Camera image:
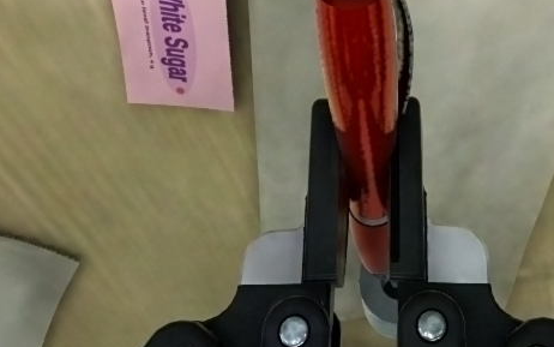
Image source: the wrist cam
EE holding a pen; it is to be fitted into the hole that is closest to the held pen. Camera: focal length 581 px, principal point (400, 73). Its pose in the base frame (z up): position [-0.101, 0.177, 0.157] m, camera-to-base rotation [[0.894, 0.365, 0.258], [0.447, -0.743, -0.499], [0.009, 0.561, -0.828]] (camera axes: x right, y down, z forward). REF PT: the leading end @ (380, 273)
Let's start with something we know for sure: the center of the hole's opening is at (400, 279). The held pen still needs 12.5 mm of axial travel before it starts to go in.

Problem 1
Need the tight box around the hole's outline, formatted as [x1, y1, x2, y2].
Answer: [380, 258, 419, 300]
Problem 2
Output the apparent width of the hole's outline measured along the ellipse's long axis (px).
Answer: 41
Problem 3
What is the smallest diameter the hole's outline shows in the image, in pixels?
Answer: 39
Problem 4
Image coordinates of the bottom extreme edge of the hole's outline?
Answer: (400, 300)
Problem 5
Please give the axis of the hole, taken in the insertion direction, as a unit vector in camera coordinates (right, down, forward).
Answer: [-0.01, 0.51, 0.86]
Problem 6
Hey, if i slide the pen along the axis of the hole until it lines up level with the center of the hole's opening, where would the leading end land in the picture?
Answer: (381, 281)
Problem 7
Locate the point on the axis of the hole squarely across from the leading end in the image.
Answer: (400, 270)
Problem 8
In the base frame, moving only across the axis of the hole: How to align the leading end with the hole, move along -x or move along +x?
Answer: +x
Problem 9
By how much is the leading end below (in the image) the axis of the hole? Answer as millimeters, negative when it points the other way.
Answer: 0.8
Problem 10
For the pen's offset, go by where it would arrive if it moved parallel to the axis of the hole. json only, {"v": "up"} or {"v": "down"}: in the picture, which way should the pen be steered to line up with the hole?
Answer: {"v": "up"}
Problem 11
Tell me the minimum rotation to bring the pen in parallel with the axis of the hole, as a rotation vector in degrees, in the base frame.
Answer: [6, 3, -1]
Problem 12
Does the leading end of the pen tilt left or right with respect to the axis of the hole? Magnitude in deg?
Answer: 1° right
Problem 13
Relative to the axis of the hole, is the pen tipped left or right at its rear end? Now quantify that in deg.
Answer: 1° left
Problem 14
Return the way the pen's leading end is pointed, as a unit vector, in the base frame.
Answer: [0.43, -0.84, -0.32]
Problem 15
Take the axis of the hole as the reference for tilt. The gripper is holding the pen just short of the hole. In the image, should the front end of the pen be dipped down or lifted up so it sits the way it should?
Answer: up
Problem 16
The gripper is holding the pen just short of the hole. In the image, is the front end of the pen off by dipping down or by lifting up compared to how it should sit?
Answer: down
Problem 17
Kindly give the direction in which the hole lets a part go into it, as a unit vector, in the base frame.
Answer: [0.40, -0.81, -0.42]
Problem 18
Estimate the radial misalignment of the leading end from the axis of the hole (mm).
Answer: 6.3
